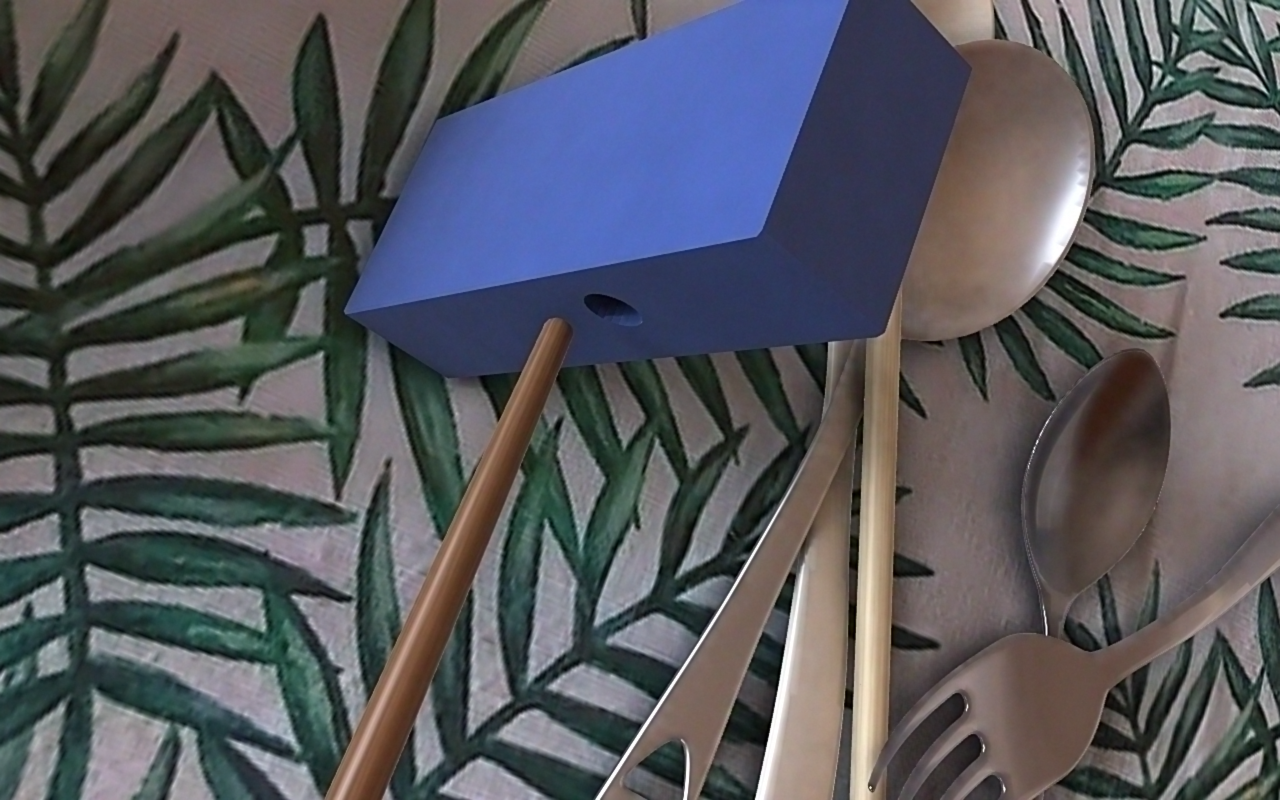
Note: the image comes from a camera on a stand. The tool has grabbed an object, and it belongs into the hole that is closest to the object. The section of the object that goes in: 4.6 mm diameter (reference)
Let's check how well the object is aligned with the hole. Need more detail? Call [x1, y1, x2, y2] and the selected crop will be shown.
[390, 160, 720, 490]
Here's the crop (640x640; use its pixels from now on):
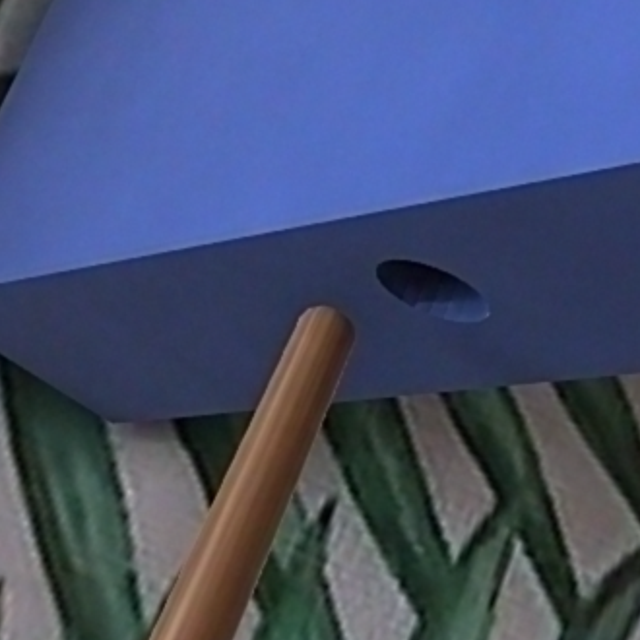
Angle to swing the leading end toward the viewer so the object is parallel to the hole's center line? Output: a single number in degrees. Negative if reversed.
4
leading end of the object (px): (333, 315)
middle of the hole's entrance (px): (432, 291)
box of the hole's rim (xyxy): [375, 259, 489, 322]
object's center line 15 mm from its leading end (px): (240, 529)
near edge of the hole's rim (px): (442, 270)
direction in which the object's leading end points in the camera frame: [0.34, -0.85, 0.40]
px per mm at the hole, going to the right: 16.4
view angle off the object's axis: 65 degrees
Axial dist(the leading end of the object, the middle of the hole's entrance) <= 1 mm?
no
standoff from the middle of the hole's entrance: 4 mm
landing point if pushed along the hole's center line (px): (357, 260)
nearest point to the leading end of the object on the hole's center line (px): (409, 346)
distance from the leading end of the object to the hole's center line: 5 mm
